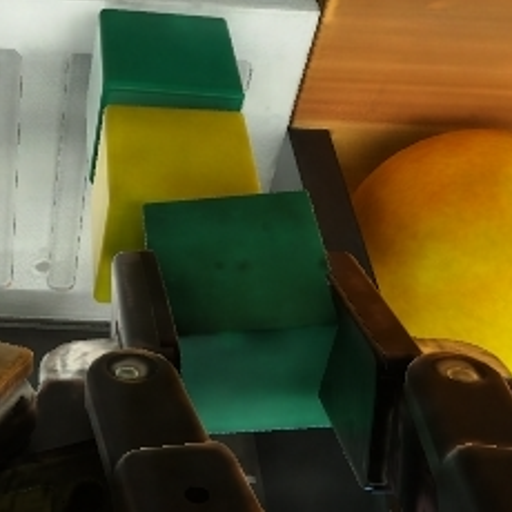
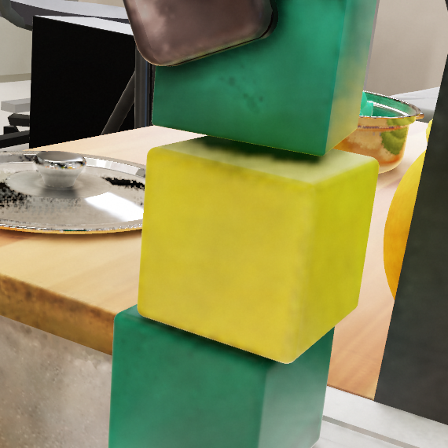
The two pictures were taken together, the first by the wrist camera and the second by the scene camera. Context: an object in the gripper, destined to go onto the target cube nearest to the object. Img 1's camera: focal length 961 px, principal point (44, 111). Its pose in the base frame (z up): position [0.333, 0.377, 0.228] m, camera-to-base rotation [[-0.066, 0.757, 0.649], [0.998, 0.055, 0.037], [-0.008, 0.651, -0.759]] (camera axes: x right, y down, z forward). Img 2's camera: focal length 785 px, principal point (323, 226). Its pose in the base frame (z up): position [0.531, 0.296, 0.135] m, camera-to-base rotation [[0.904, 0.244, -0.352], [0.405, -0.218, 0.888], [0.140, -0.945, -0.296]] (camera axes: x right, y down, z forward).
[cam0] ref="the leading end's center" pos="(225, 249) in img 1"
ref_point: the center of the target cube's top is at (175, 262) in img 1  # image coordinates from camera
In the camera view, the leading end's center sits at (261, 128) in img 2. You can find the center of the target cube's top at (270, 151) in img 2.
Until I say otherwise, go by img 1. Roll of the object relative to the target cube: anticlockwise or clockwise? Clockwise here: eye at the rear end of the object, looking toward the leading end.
anticlockwise

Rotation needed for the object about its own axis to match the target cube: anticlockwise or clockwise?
clockwise

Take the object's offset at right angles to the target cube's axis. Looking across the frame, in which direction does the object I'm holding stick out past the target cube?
To the right.

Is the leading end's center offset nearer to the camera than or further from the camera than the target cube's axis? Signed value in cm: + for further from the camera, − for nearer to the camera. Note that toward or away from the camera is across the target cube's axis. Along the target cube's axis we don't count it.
-0.39

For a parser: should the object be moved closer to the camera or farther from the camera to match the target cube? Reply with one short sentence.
It should be moved farther from the camera.

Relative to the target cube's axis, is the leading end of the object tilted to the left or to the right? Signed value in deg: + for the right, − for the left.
0

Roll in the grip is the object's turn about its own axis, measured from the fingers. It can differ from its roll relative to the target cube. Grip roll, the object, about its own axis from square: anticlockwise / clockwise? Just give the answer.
anticlockwise
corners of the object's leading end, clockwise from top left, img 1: (141, 201), (307, 187), (301, 293), (151, 304)
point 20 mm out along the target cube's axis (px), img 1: (186, 349)
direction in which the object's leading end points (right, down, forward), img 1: [0.01, -0.65, 0.76]
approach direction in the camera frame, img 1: [0.01, -0.65, 0.76]
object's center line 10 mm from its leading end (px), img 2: (268, 71)
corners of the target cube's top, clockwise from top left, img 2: (144, 143), (237, 124), (383, 157), (314, 186)
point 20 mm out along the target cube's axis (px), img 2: (286, 27)
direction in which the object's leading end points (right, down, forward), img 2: [-0.14, 0.95, 0.30]
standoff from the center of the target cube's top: 0.17 cm
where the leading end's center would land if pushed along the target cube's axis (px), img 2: (260, 137)
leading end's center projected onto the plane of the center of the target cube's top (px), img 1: (223, 242)
